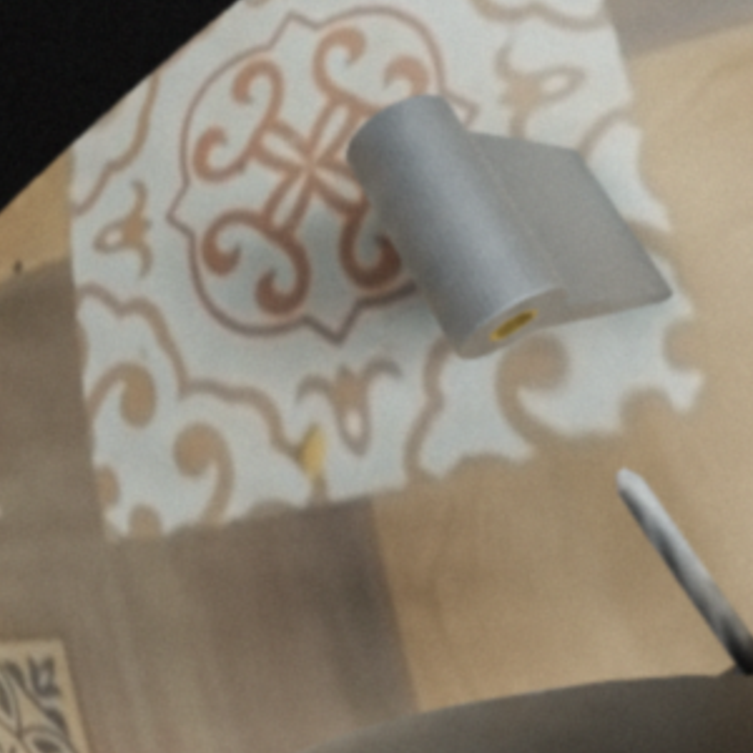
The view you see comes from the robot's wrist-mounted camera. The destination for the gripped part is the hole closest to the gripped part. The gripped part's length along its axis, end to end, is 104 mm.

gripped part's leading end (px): (619, 470)
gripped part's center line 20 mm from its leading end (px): (684, 564)
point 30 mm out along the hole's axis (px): (601, 465)
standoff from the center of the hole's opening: 0.033 m
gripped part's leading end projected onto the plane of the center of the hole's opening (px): (523, 318)
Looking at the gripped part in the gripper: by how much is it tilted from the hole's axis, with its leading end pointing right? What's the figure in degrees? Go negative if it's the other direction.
-2
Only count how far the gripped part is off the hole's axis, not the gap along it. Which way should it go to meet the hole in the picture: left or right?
Left
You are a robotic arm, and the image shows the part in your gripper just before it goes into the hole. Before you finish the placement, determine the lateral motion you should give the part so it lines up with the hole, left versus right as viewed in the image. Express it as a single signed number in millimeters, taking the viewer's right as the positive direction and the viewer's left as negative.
-2 mm
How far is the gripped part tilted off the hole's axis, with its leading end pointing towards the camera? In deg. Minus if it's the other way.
+3
